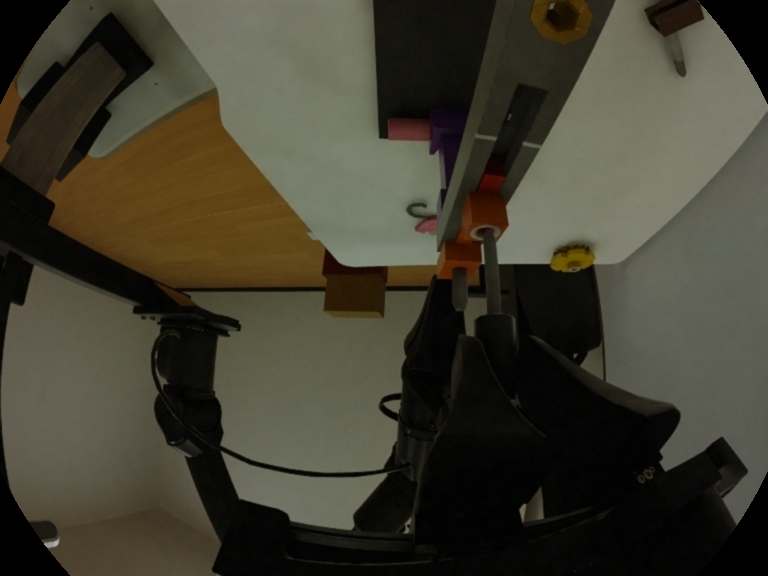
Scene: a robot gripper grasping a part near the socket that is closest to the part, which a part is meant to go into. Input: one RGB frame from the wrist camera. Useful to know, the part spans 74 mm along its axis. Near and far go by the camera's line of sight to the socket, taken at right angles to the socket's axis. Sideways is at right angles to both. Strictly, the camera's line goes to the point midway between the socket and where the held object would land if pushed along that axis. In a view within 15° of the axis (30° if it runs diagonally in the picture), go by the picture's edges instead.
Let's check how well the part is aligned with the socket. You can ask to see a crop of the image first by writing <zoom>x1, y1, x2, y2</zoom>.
<zoom>430, 180, 550, 300</zoom>
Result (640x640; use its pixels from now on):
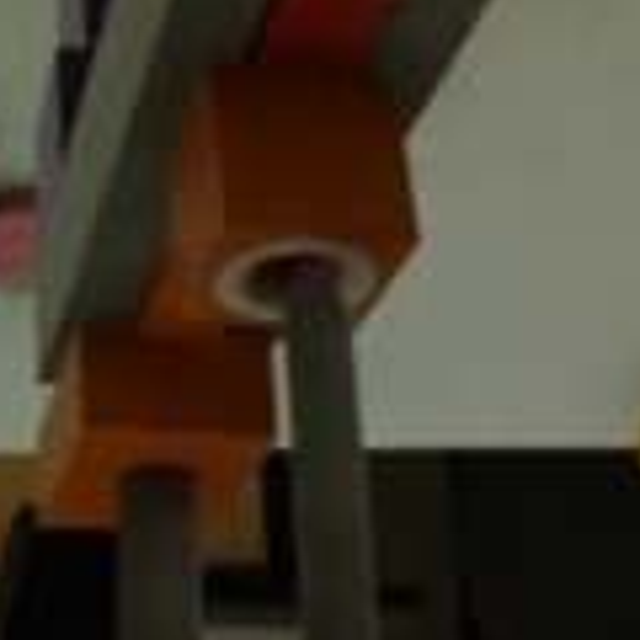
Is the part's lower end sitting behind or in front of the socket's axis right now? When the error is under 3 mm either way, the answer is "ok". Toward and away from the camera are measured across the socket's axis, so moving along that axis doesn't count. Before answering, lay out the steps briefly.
Leading end at [310, 265], socket at [296, 282]
Gap along the axis ≈ 2.1 mm
Pushed straight in, it lands at [308, 244]
Its miss has a component of 37.3 px toward the viewer
Scale that way ≈ 5.46 px/mm
Offset = 37.3 / 5.46 = 6.8 mm
Final answer: in front
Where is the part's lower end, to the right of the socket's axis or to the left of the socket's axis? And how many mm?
1.4 mm right
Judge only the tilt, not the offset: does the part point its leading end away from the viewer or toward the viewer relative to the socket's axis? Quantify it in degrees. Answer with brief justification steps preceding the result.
If it were straight, the part would be seen about 61° from end-on
It's seen about 62° from end-on
Its rear end leans 62 - 61 = 1° away from the viewer, so its leading end points toward the viewer
Final answer: 1 deg toward
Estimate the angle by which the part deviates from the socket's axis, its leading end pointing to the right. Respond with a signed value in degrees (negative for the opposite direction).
0
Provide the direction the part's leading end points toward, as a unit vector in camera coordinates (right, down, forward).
[0.05, -0.96, 0.29]
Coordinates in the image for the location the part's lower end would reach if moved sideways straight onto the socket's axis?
[298, 303]
